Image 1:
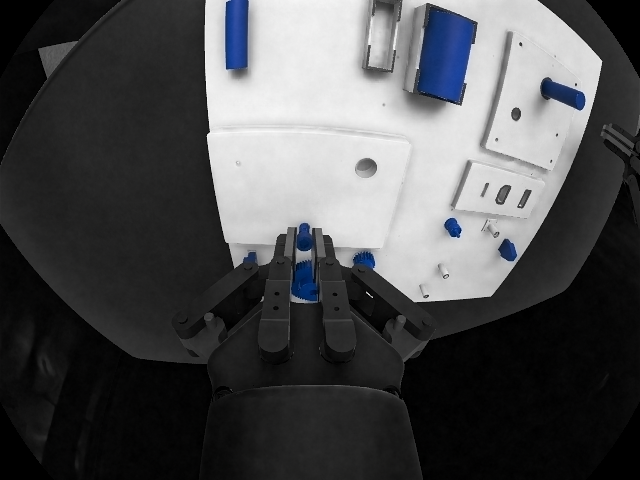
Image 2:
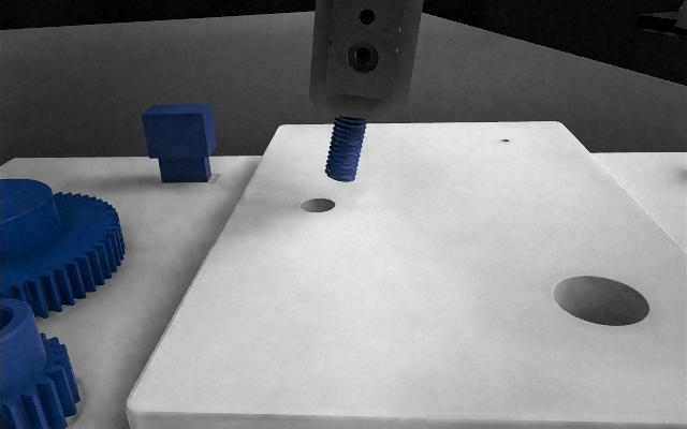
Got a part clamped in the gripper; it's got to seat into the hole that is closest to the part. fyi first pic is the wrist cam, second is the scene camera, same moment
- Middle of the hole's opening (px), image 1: x=304, y=227
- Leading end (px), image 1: x=304, y=227
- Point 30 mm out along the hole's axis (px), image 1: x=304, y=251
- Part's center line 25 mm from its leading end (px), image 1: x=304, y=242
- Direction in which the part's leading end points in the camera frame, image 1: [-0.05, -0.47, 0.88]
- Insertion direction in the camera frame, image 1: [-0.03, -0.66, 0.75]
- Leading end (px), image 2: x=339, y=175
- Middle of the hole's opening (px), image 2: x=317, y=204
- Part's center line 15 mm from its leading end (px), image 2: x=351, y=120
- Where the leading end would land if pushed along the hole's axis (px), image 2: x=340, y=204
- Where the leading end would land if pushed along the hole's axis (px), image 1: x=304, y=221
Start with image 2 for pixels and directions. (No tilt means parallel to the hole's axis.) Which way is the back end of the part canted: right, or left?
It's canted right.
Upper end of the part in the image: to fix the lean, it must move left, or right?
left
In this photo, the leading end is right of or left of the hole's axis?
Right
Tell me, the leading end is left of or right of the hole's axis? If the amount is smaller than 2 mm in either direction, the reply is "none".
Right
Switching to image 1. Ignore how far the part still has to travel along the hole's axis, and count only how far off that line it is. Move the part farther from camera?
Yes
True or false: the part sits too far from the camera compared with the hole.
False
